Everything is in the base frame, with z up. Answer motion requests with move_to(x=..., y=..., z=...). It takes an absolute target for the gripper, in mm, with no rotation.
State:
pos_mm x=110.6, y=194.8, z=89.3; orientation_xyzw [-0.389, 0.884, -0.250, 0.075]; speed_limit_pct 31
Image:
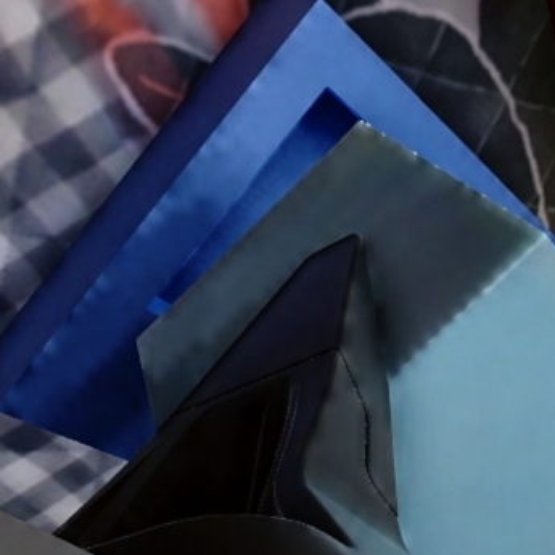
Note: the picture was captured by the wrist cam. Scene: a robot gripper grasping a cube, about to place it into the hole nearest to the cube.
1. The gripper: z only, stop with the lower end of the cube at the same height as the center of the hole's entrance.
move_to(x=110.6, y=194.8, z=64.4)

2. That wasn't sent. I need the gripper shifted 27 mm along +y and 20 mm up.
move_to(x=110.6, y=221.8, z=109.3)
